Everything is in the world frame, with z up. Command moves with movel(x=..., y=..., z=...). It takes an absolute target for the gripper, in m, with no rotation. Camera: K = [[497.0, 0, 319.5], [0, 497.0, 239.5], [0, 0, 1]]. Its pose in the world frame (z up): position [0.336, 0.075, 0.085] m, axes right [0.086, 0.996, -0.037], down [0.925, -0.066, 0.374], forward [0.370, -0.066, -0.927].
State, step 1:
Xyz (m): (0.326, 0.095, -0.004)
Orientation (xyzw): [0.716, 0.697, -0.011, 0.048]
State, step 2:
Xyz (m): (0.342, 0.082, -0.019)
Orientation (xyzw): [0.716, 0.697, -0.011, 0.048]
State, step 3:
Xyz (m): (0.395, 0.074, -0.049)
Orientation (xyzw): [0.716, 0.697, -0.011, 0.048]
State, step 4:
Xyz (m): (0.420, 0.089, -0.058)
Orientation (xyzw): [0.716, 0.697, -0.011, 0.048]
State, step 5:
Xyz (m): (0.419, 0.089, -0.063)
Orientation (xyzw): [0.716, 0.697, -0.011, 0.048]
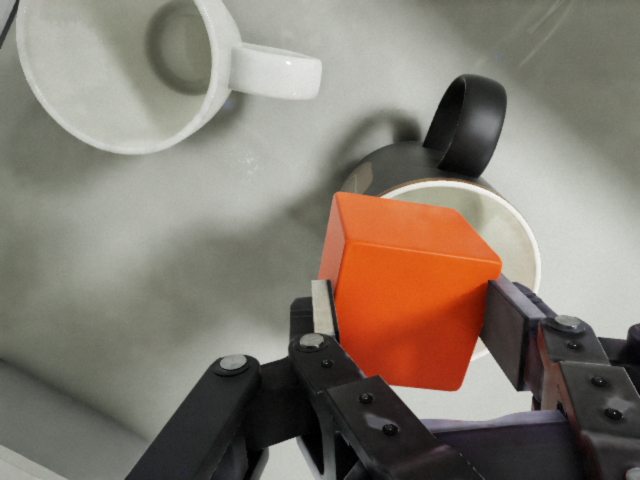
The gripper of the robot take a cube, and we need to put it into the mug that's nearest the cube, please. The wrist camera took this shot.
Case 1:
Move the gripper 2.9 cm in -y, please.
movel(x=0.419, y=0.060, z=-0.063)
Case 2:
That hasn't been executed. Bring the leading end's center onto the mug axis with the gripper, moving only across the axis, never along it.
movel(x=0.436, y=0.111, z=-0.063)
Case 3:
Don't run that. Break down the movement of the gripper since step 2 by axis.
(0.077, 0.007, -0.044)
